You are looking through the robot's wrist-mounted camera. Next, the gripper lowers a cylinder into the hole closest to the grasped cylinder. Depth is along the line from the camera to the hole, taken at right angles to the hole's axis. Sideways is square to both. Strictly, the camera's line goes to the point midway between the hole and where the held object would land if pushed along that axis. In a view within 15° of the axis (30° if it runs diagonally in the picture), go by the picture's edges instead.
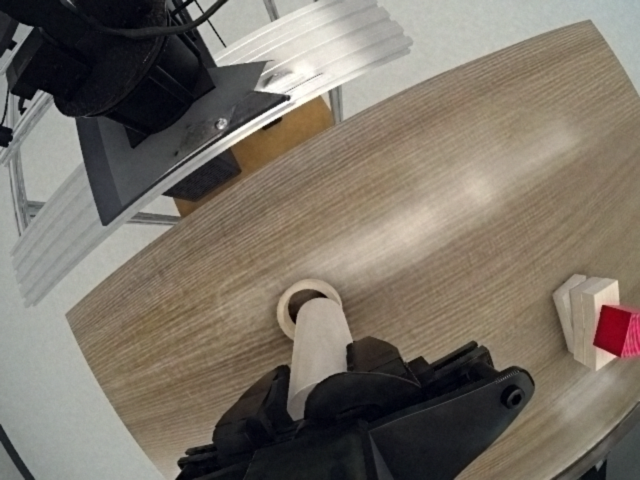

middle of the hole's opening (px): x=308, y=314
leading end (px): x=320, y=320
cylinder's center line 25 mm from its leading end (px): x=322, y=336
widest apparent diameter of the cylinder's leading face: 48 px
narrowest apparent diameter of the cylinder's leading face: 44 px
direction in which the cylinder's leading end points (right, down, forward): [-0.03, -0.10, 0.99]
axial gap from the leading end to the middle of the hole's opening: 3 mm
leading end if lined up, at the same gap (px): x=308, y=315
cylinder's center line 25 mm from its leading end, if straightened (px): x=316, y=332
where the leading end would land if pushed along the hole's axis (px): x=321, y=319
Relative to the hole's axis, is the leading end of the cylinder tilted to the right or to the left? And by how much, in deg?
9° left
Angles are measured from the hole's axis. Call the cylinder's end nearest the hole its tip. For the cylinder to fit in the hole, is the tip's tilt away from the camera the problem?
No
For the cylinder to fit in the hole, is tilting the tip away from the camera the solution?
Yes
